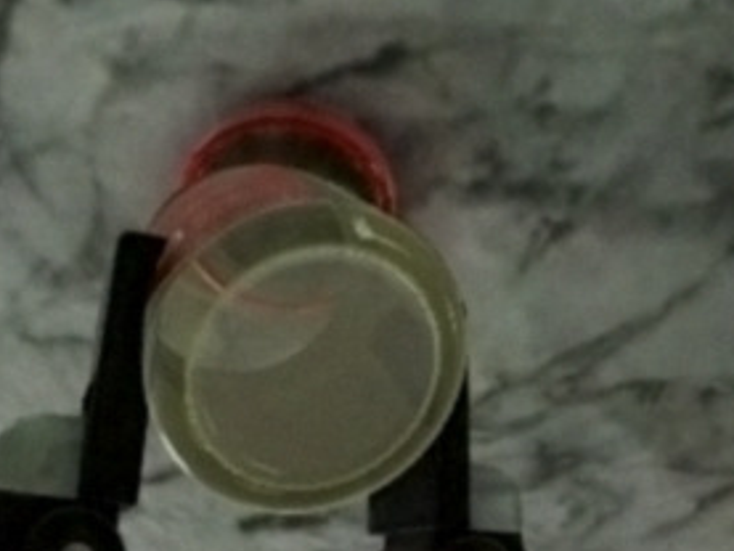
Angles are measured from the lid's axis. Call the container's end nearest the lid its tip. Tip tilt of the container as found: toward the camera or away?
As found, the tip is tilted 18° away from the camera.

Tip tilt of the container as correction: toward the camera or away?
As correction, the tip should be tilted 18° toward the camera.

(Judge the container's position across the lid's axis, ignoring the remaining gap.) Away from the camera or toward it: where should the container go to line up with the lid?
Toward it

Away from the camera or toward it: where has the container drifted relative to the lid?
Away from it

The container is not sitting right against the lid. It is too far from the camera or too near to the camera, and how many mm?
Too far from the camera, by 5 mm.

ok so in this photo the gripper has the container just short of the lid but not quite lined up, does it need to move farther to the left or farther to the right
farther to the right

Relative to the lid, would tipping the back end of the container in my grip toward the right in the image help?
No

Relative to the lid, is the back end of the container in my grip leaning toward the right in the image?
Yes

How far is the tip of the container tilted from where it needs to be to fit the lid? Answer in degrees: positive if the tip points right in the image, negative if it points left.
-16°
